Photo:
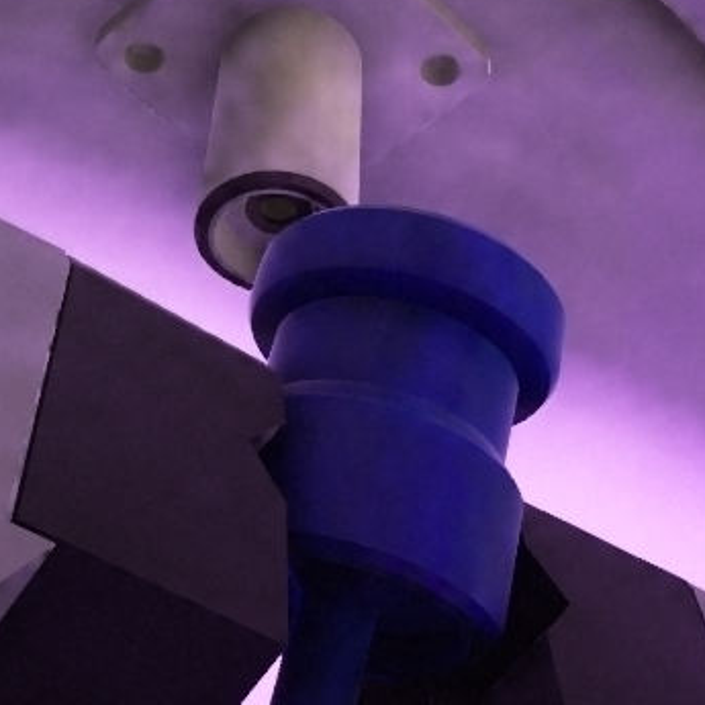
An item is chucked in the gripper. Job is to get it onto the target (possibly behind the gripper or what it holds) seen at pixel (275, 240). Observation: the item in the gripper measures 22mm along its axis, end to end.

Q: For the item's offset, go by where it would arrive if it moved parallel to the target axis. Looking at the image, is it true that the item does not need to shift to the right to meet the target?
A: Yes
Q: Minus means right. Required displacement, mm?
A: 6.6 mm
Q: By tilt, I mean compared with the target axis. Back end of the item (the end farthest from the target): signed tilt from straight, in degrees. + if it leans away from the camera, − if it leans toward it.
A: 12.1°
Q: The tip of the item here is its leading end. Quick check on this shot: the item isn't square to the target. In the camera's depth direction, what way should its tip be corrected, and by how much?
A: Away from the camera, 12.1°
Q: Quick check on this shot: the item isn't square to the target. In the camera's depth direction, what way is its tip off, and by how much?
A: Toward the camera, 12.1°
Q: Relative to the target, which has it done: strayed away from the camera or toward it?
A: toward
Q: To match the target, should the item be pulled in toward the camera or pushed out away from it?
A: Pushed out
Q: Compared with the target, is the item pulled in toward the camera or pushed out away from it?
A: Pulled in
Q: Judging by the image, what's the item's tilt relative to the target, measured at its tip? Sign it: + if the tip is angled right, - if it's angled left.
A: 11.8°
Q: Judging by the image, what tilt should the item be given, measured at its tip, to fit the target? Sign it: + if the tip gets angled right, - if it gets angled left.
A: -11.8°
